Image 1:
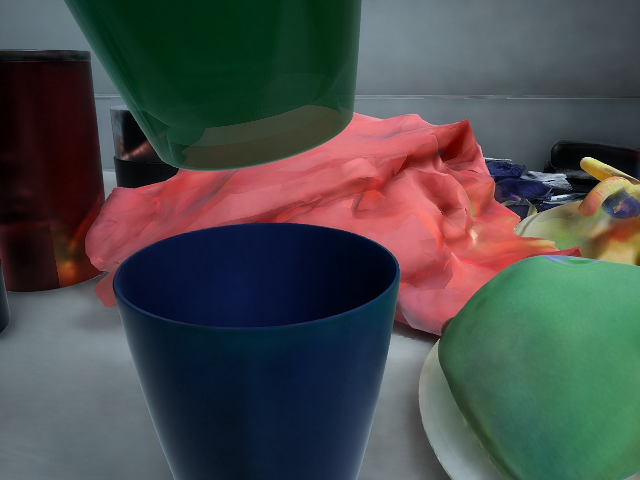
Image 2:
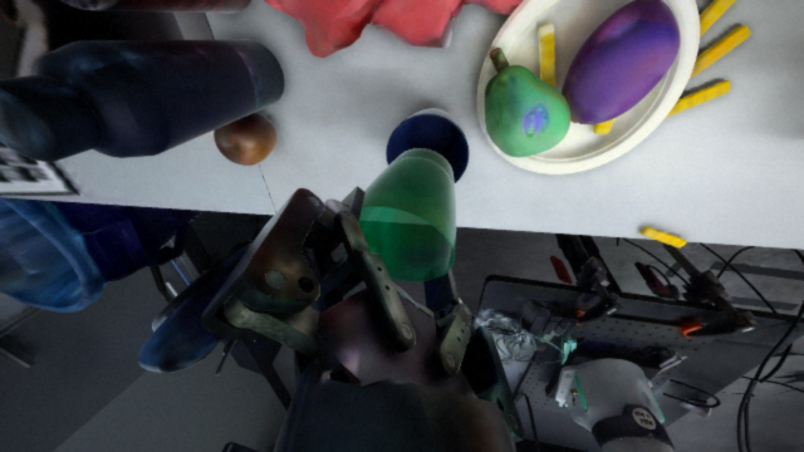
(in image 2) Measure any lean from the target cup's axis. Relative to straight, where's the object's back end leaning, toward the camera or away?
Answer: It's leaning away from the camera.
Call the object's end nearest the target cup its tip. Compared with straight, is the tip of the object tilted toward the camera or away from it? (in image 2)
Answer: The tip is tilted 14° toward the camera.
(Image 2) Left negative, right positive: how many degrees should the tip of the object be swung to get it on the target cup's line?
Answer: -3°
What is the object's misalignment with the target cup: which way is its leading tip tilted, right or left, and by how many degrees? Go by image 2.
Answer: Right, 3 degrees
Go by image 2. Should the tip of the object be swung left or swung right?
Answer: It should be swung left.
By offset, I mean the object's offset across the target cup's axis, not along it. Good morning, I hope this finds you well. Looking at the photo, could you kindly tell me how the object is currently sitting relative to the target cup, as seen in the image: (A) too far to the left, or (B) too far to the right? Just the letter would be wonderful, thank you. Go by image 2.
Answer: B
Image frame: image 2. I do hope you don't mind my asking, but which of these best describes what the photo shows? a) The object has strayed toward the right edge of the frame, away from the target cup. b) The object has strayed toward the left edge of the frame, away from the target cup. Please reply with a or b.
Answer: a
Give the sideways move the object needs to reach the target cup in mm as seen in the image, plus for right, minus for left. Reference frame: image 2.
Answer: -1 mm
